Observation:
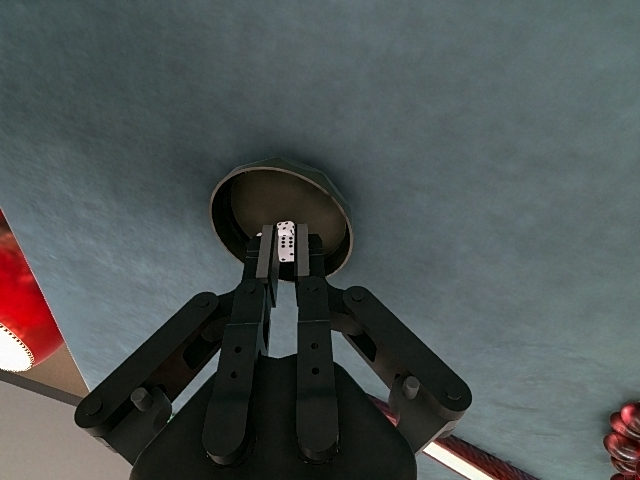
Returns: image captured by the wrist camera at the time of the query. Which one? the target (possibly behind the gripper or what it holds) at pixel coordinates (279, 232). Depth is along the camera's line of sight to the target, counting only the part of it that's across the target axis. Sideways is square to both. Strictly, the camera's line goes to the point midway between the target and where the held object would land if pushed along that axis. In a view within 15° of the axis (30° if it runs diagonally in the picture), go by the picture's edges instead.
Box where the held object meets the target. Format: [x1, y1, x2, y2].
[160, 90, 430, 360]
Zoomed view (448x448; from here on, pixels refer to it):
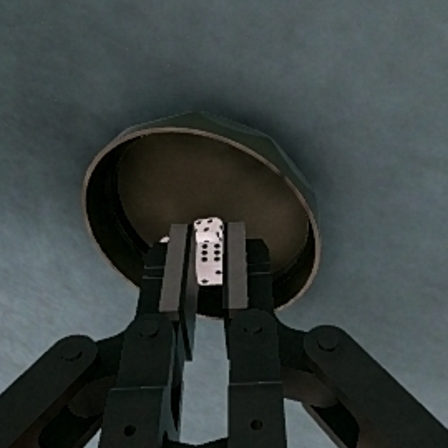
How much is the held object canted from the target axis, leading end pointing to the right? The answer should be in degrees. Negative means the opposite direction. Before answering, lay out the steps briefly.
Leading end at (212, 249)
10 mm back along its center line: (211, 274)
If it were straight, that would be at (203, 270)
The difference has a component of 9.8 px to the right
At about 3.18 px/mm, that's 9.8 / 3.18 = 3.1 mm
Its rear end leans asin(3.1 / 10) = 18° that way, so its leading end points to the left
Answer: -18
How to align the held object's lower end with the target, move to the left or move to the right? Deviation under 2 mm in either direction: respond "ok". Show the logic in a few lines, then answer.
Leading end at (212, 249), target at (197, 236)
Gap along the axis ≈ 5.1 mm
Pushed straight in, it lands at (216, 239)
Its miss has a component of 18.0 px to the right
Scale that way ≈ 3.01 px/mm
Offset = 18.0 / 3.01 = 6.0 mm
Answer: Left
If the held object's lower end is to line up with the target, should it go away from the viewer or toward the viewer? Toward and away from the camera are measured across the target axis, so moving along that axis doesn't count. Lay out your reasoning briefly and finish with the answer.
Leading end at (212, 249), target at (197, 236)
Gap along the axis ≈ 5.1 mm
Pushed straight in, it lands at (216, 239)
Its miss has a component of 5.5 px toward the viewer
Scale that way ≈ 2.13 px/mm
Offset = 5.5 / 2.13 = 2.6 mm
Answer: Away
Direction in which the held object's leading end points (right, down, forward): [-0.04, -0.79, 0.61]
